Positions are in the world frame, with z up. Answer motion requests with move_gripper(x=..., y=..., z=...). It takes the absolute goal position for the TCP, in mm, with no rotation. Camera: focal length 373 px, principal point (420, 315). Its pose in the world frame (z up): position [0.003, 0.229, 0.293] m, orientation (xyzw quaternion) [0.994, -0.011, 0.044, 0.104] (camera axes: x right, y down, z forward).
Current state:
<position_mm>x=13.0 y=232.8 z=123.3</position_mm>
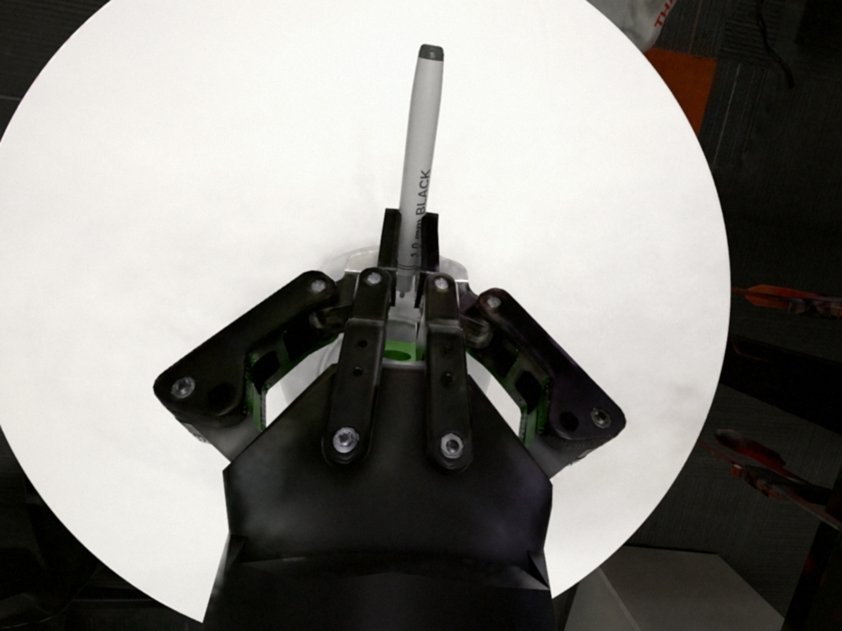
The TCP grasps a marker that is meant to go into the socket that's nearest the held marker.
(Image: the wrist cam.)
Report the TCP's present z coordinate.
123.3
